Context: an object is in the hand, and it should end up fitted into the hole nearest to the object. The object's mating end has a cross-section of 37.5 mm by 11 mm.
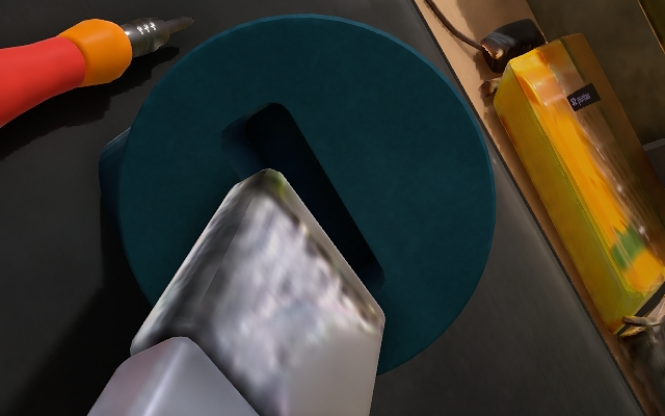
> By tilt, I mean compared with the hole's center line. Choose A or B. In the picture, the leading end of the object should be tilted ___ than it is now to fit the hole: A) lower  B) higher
A
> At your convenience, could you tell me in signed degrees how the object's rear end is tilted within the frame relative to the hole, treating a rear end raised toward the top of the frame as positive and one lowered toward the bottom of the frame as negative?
-18°
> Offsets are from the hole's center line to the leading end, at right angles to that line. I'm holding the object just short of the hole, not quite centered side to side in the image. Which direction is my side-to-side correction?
Leftward.
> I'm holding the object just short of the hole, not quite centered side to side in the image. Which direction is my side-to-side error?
Rightward.
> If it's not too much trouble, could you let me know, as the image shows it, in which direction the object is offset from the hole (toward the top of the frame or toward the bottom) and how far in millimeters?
Toward the bottom of the frame, 6.7 mm
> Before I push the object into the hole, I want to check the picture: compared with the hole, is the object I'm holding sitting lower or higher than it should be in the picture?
lower
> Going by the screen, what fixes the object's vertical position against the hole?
Bring it higher
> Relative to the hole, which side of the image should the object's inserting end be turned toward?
Left
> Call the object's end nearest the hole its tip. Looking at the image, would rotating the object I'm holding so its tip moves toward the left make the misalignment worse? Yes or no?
No
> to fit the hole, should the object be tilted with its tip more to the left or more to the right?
left
